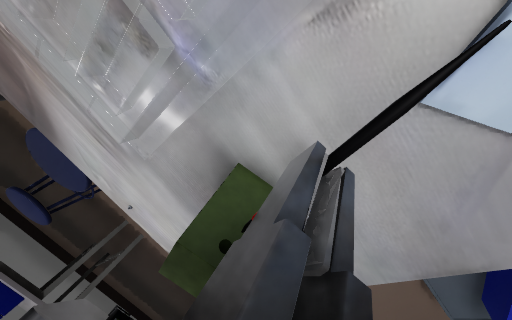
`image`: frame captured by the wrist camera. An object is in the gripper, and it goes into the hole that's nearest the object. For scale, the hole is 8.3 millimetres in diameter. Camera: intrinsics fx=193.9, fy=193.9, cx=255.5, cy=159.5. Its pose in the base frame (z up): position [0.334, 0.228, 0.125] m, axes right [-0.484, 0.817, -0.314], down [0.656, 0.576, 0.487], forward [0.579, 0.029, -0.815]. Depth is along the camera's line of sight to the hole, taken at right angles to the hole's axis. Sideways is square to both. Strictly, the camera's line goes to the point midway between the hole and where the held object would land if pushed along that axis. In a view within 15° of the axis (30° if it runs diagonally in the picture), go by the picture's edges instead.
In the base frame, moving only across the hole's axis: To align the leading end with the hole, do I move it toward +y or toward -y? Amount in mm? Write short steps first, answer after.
Move to the right ≈ -0.5 mm, along [0.00, 0.96, 0.28]
Move further from the camera ≈ -4.7 mm, along [0.00, 0.28, -0.96]
y: -0.5 × 0.96 + -4.7 × 0.28 = -1.8 mm
Answer: 1.8 mm -y

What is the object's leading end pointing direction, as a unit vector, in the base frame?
[0.99, -0.11, 0.09]

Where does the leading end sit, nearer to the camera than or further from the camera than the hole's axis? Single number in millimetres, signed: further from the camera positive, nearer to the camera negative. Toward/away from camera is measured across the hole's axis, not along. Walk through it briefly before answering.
Leading end at (242, 231), hole at (225, 246)
Gap along the axis ≈ 13.1 mm
Pushed straight in, it lands at (231, 242)
Its miss has a component of 7.6 px further from the camera
Scale that way ≈ 1.64 px/mm
Offset = 7.6 / 1.64 = 4.6 mm
Answer: 4.6

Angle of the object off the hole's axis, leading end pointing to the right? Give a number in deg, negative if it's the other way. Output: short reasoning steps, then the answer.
Leading end at (242, 231)
50 mm back along its center line: (312, 176)
If it were straight, that would be at (300, 173)
The difference has a component of 11.2 px to the right
At about 2.65 px/mm, that's 11.2 / 2.65 = 4.2 mm
Its tail end leans asin(4.2 / 50) = 5° that way, so its leading end points to the left
Answer: -5

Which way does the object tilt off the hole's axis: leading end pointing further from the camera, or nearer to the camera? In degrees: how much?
7° nearer

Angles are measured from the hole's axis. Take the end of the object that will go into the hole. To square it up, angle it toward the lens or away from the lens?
Away from the lens

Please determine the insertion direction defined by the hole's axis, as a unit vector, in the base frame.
[1.00, 0.00, 0.00]

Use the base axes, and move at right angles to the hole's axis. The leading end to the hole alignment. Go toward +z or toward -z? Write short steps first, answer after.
Move to the right ≈ -0.5 mm, along [0.00, 0.96, 0.28]
Move further from the camera ≈ -4.7 mm, along [0.00, 0.28, -0.96]
z: -0.5 × 0.28 + -4.7 × -0.96 = 4.4 mm
Answer: +z

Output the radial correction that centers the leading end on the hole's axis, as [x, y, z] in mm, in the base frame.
[0.0, -1.8, 4.3]
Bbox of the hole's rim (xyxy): [218, 239, 232, 254]
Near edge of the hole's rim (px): (220, 251)
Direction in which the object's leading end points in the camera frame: [-0.60, 0.63, 0.50]
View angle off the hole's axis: 31°
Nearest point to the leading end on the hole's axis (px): (236, 236)
